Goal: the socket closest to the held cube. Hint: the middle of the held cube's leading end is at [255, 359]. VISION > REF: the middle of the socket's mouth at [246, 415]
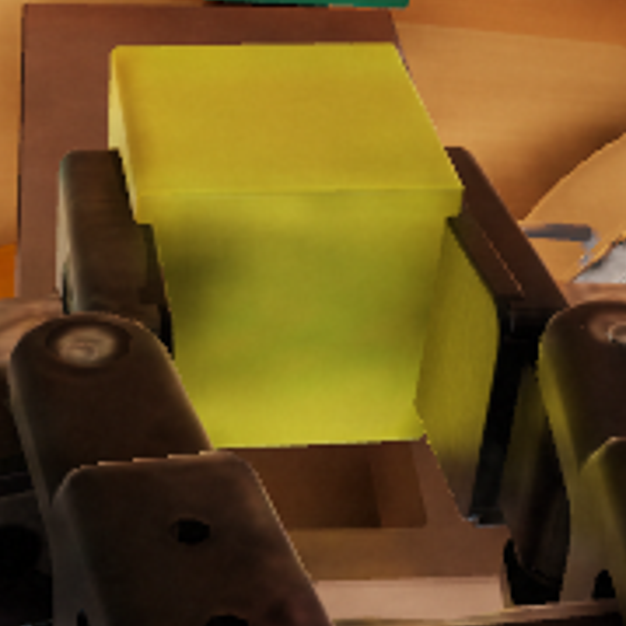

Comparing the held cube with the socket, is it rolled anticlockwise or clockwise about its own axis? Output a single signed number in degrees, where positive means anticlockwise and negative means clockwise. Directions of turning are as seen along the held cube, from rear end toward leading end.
2
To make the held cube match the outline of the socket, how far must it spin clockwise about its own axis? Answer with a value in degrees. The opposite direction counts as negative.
2
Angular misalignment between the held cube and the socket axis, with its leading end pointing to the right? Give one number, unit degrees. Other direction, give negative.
1
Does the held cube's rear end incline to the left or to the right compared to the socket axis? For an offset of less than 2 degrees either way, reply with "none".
none
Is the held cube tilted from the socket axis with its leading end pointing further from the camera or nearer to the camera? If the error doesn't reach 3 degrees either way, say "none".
nearer
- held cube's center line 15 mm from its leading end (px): [266, 239]
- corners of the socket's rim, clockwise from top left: [82, 312], [380, 313], [429, 527], [87, 530]
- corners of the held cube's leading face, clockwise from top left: [103, 283], [367, 276], [424, 442], [123, 454]
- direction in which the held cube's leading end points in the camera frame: [-0.01, 0.90, 0.44]
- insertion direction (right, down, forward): [-0.01, 0.86, 0.51]
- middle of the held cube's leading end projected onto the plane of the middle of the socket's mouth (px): [248, 415]
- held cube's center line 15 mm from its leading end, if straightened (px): [269, 246]
